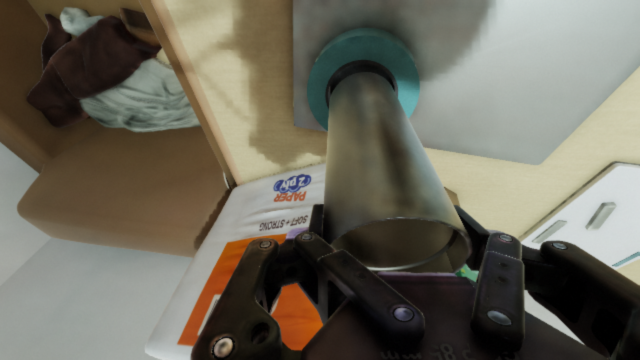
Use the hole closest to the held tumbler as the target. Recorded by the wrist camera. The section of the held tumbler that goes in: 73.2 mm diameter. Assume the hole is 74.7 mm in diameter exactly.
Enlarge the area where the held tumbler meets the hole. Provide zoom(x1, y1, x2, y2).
zoom(170, 0, 520, 350)
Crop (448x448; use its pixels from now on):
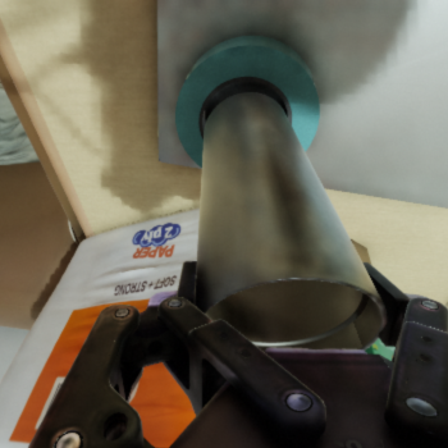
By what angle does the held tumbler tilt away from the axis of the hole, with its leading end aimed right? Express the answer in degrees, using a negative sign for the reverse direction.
-8
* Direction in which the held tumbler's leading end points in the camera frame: [0.03, -0.68, 0.73]
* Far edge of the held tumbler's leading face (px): x=241, y=169
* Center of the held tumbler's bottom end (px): x=245, y=134
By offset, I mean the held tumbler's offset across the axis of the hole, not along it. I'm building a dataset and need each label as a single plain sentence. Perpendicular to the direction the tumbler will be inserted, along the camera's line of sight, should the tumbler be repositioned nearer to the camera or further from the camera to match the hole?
It should be repositioned nearer to the camera.
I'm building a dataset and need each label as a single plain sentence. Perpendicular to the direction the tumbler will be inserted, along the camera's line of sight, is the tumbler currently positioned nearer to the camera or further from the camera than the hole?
It is positioned further from the camera.
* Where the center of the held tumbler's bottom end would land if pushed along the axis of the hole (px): x=245, y=129
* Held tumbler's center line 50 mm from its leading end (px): x=251, y=164
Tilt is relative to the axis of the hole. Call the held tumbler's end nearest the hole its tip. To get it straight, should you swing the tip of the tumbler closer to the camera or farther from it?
closer
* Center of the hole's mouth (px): x=244, y=124
